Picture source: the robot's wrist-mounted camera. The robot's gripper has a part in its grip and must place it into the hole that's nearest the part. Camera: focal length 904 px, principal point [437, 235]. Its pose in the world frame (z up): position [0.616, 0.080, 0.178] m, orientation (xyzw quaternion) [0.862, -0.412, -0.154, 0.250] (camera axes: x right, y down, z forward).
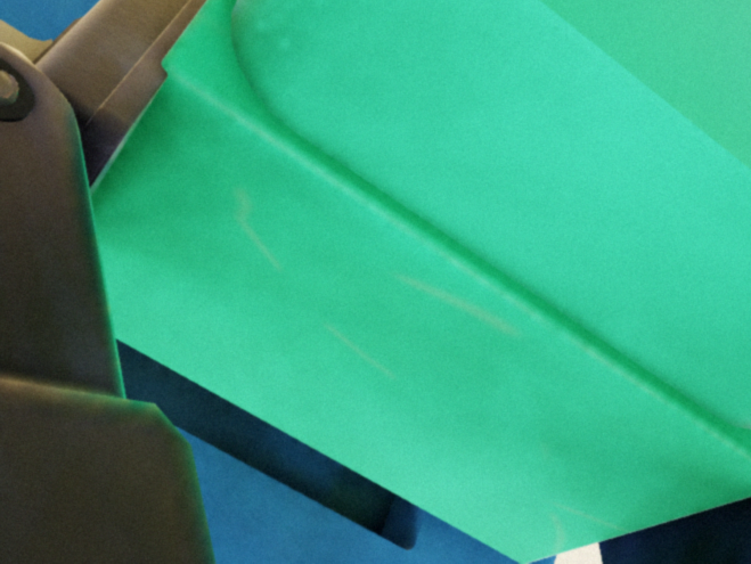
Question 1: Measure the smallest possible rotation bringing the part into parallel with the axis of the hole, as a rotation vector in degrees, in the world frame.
[0, -7, 0]
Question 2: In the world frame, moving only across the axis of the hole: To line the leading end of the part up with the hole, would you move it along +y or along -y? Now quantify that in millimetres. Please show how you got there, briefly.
Move right ≈ -4.7 mm, along [0.15, -0.93, -0.33]
Move toward the bottom of the picture ≈ -4.6 mm, along [-0.39, -0.37, 0.84]
y: -4.7 × -0.93 + -4.6 × -0.37 = 6.1 mm
Answer: +y, 6.1 mm
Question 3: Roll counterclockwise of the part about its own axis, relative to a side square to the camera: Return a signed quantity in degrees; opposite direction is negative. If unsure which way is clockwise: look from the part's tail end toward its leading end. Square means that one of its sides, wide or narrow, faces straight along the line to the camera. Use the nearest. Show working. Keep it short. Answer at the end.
Across its leading end, its midline runs from [103, 178] to [548, 450]
Square to the camera, that would run from [184, 113] to [508, 541]
So it's rolled about 26° counterclockwise
Answer: +26
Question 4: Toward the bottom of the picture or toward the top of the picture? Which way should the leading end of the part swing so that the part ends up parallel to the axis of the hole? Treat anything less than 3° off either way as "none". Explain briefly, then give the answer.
Leading end at [345, 326]
50 mm back along its center line: [654, 90]
If it were straight, that would be at [648, 149]
The difference has a component of 68.2 px toward the top of the picture
At about 11.33 px/mm, that's 68.2 / 11.33 = 6.0 mm
Its tail end leans asin(6.0 / 50) = 7° that way, so its leading end points toward the bottom of the picture
Answer: Up
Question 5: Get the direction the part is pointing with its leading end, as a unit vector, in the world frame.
[-0.95, -0.01, -0.30]
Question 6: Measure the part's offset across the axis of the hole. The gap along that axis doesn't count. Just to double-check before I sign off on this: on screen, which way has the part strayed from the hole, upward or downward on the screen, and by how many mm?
Downward, 4.6 mm
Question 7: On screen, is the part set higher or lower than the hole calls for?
lower
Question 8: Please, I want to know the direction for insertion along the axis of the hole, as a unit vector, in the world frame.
[-0.91, 0.00, -0.42]
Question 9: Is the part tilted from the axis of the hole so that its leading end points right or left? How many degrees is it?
Left, 2°
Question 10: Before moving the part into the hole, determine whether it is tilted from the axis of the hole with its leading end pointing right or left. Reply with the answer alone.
Left
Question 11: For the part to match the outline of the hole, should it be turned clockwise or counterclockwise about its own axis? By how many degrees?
0°
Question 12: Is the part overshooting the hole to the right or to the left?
right
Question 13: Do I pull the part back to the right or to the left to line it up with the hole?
left
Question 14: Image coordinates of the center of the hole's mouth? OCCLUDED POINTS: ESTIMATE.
[255, 321]
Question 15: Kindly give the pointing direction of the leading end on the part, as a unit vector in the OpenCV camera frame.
[-0.56, 0.44, 0.70]
